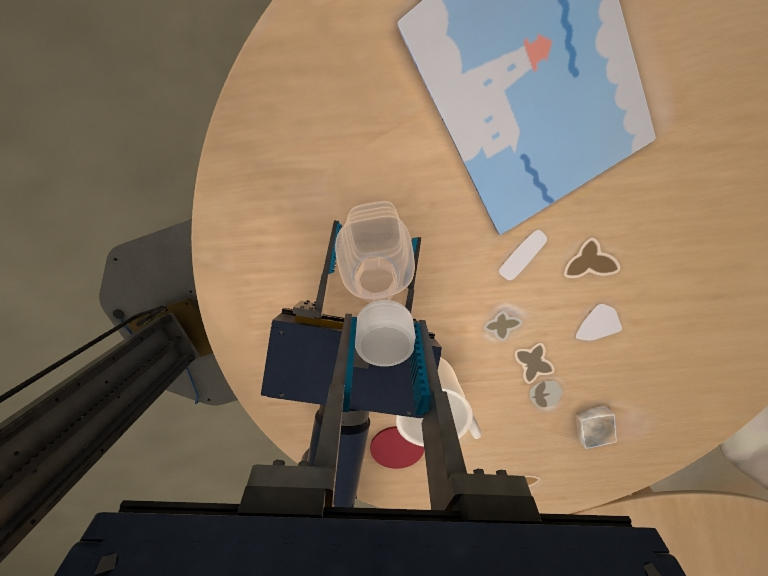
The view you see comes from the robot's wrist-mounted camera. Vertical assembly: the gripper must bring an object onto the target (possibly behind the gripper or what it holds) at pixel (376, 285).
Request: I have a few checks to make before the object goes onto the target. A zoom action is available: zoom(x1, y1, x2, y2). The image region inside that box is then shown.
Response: zoom(320, 240, 470, 390)
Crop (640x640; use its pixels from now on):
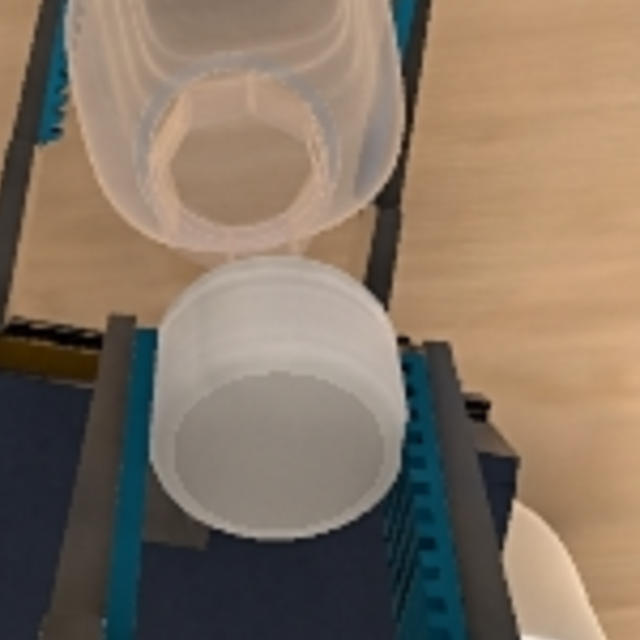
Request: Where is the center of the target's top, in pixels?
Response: [240, 194]
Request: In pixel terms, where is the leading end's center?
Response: [274, 344]
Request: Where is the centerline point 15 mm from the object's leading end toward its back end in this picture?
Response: [277, 418]
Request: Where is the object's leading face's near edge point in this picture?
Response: [271, 249]
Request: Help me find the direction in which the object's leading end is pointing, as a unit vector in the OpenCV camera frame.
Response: [-0.02, -0.53, 0.85]
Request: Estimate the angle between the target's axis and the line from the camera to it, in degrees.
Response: 20.3°
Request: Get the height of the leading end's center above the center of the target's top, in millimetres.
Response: 19.8 mm
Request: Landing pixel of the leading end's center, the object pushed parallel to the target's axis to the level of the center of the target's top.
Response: [271, 285]
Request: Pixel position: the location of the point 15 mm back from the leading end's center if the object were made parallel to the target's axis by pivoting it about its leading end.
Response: [278, 398]
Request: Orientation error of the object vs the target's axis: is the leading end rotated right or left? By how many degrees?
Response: right, 0.7°
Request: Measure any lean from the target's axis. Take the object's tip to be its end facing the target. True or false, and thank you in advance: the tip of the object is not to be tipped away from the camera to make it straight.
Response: False
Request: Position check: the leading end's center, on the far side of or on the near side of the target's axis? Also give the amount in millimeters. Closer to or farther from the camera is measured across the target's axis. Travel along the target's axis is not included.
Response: far side, 14.8 mm
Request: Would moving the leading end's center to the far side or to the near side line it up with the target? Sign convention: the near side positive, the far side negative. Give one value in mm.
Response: 14.8
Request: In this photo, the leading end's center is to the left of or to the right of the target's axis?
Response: right
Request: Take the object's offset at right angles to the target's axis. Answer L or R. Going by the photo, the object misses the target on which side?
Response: R
